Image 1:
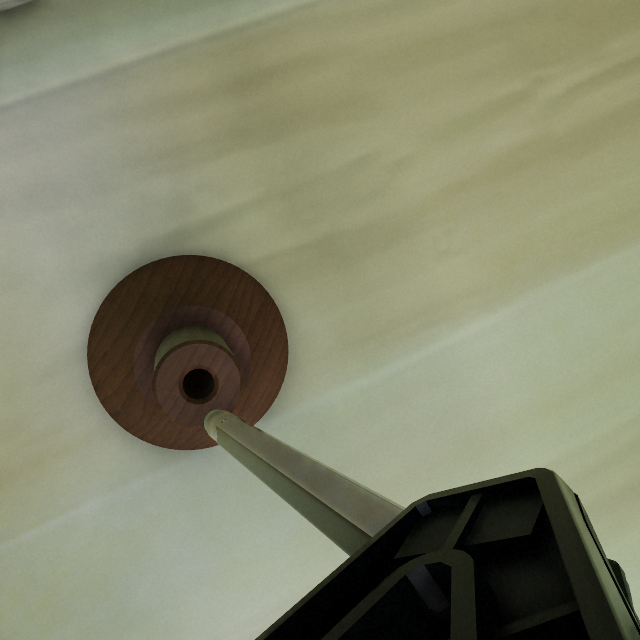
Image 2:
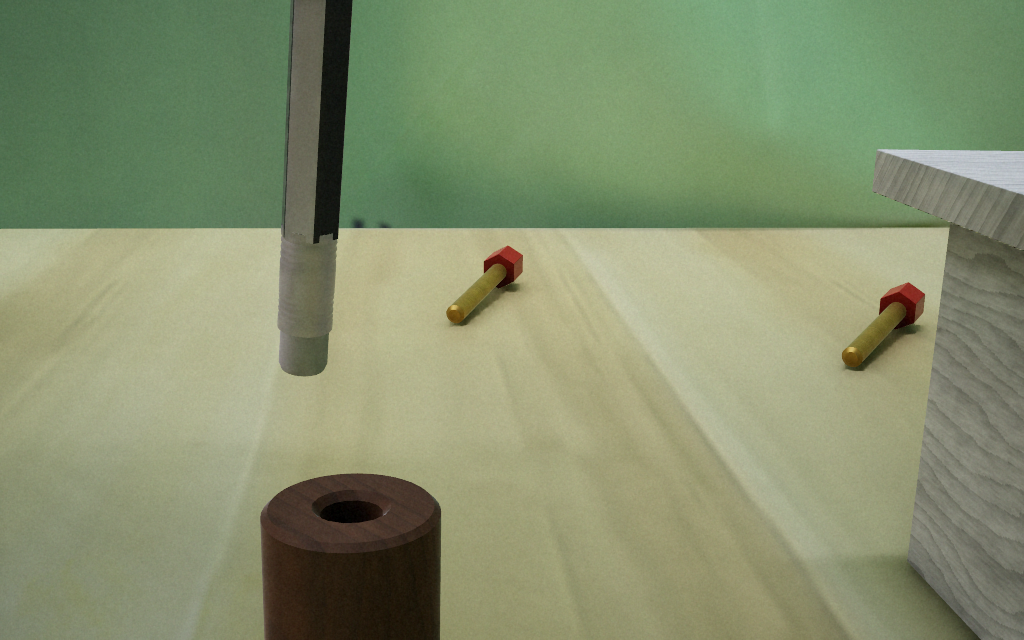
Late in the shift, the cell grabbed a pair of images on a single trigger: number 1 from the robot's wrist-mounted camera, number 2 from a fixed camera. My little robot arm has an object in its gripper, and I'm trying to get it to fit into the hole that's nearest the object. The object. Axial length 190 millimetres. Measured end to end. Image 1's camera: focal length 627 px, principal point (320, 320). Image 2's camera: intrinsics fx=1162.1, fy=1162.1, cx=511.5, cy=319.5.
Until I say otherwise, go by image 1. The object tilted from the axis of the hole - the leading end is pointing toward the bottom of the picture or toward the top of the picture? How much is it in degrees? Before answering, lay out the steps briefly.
Leading end at (216, 422)
50 mm back along its center line: (265, 455)
If it were straight, that would be at (236, 492)
The difference has a component of 34.1 px toward the top of the picture
At about 5.35 px/mm, that's 34.1 / 5.35 = 6.4 mm
Its tail end leans asin(6.4 / 50) = 7° that way, so its leading end points toward the bottom of the picture
So: Down, 7 degrees
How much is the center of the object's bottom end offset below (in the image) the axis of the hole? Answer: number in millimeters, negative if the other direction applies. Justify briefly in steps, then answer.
Leading end at (216, 422), hole at (198, 384)
Gap along the axis ≈ 21.2 mm
Pushed straight in, it lands at (210, 403)
Its miss has a component of 19.0 px toward the bottom of the picture
Scale that way ≈ 3.4 px/mm
Offset = 19.0 / 3.4 = 5.6 mm
So: 5.6
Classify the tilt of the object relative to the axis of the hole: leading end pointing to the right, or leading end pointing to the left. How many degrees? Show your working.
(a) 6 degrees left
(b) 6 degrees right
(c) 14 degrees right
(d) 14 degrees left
Leading end at (216, 422)
50 mm back along its center line: (265, 455)
If it were straight, that would be at (236, 492)
The difference has a component of 29.6 px to the right
At about 5.52 px/mm, that's 29.6 / 5.52 = 5.4 mm
Its tail end leans asin(5.4 / 50) = 6° that way, so its leading end points to the left
So: a
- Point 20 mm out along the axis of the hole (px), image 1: (202, 400)
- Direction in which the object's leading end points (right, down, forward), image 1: [-0.33, 0.03, 0.94]
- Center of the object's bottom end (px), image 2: (302, 368)
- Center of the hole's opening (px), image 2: (351, 505)
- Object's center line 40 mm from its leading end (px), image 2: (317, 82)
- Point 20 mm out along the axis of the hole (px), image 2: (349, 374)
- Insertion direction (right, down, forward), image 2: [-0.03, 0.96, 0.27]
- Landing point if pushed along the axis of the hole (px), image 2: (306, 509)
